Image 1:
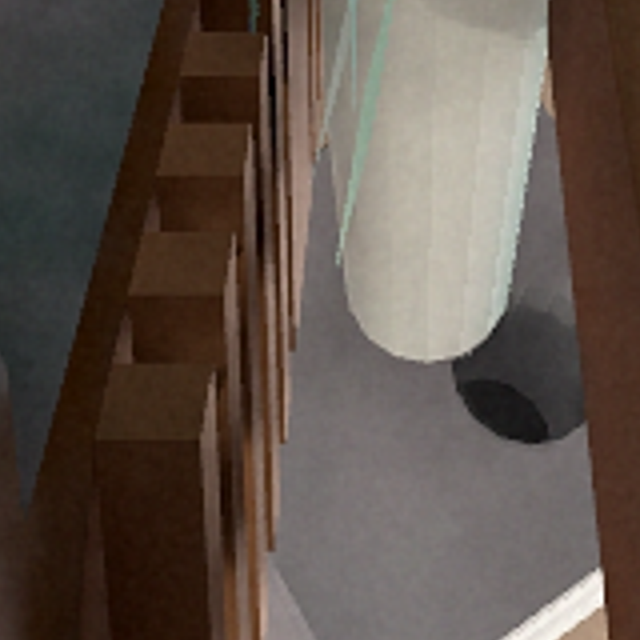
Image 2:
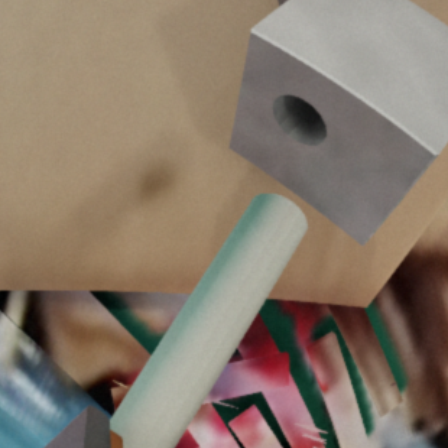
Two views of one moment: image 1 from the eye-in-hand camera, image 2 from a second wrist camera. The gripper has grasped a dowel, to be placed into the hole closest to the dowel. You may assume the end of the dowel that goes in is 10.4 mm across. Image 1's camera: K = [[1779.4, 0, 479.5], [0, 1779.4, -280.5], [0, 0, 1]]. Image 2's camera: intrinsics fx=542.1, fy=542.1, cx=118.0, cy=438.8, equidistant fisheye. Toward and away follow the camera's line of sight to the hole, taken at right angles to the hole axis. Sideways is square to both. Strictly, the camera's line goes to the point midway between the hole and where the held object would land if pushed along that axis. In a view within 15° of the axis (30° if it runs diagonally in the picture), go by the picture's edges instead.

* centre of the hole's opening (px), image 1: (529, 362)
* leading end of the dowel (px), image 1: (427, 280)
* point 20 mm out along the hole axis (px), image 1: (581, 259)
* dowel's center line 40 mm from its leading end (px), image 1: (434, 29)
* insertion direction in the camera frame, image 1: [-0.14, 0.61, 0.78]
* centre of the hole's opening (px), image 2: (299, 120)
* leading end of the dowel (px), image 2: (282, 210)
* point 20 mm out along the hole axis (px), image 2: (233, 188)
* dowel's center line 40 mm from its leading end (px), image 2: (160, 406)
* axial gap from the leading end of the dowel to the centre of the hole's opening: 15.0 mm
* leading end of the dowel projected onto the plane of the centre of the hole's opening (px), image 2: (326, 160)
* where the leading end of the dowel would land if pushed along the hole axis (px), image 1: (402, 356)
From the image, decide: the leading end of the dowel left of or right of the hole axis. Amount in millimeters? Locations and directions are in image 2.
right, 8.4 mm
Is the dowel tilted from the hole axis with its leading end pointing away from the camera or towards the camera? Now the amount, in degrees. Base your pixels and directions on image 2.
away, 2°
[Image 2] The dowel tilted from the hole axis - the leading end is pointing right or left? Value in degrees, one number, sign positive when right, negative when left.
-8
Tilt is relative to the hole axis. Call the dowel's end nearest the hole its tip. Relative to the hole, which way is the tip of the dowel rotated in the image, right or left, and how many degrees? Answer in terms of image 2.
Left, 8 degrees
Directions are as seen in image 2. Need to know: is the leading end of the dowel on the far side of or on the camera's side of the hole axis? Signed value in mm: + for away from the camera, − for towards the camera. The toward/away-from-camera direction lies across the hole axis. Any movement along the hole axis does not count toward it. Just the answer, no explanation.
3.5
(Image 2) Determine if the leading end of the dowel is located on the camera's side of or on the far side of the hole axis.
far side
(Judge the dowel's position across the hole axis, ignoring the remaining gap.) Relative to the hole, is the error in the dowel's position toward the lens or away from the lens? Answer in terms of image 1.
Toward the lens
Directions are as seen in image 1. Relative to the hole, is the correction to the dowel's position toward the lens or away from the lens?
Away from the lens
